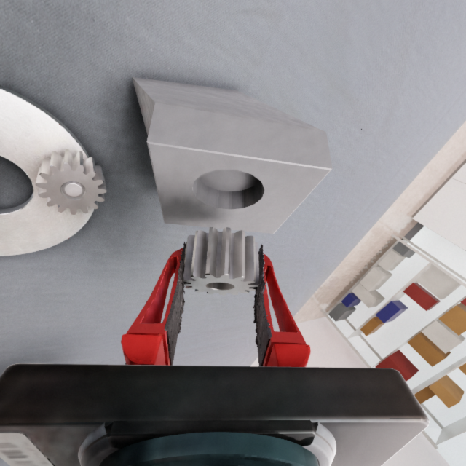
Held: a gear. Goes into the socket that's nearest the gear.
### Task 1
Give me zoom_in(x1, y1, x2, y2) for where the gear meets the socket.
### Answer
zoom_in(130, 110, 310, 290)
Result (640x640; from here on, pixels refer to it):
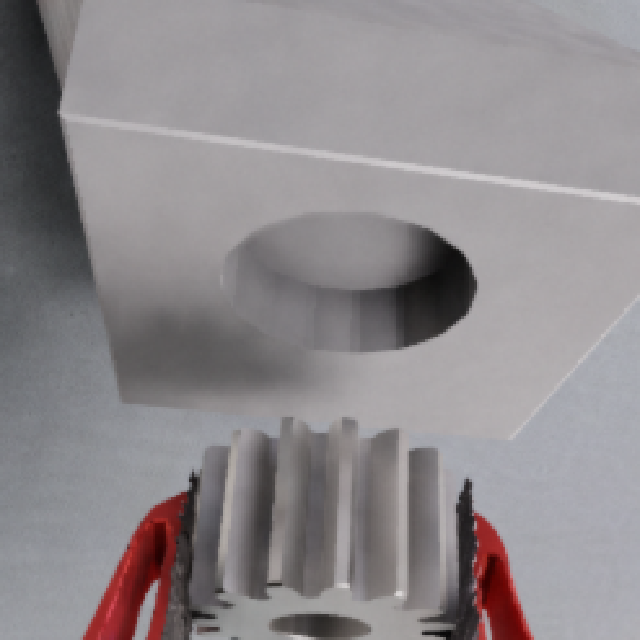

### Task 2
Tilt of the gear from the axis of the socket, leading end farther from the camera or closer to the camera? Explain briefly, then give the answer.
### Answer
If it were straight, the gear would be seen about 70° from end-on
It's seen about 65° from end-on
Its back end leans 70 - 65 = 5° closer to the camera, so its leading end points farther from the camera
Answer: Farther

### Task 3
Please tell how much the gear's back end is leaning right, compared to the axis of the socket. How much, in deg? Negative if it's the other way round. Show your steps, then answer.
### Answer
Leading end at (327, 477)
20 mm back along its center line: (321, 593)
If it were straight, that would be at (322, 596)
The difference has a component of 0.5 px left
At about 6.38 px/mm, that's 0.5 / 6.38 = 0.1 mm
Its back end leans asin(0.1 / 20) = 0° that way
Answer: 0

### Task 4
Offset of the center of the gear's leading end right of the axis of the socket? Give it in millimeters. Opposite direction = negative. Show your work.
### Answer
Leading end at (327, 477), socket at (348, 292)
Gap along the axis ≈ 34.7 mm
Pushed straight in, it lands at (335, 299)
Its miss has a component of 12.7 px left
Scale that way ≈ 5.5 px/mm
Offset = 12.7 / 5.5 = 2.3 mm
Answer: -2.3

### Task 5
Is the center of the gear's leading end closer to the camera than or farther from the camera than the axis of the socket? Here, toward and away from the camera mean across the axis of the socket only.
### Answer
Farther

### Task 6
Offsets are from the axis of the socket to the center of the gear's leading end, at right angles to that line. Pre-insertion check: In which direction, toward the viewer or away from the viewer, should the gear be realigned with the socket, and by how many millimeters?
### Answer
Toward the viewer, 2.5 mm

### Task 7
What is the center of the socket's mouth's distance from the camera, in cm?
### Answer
15.2 cm

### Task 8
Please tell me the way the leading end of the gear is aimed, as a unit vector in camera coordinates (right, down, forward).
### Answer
[0.03, -0.88, 0.47]
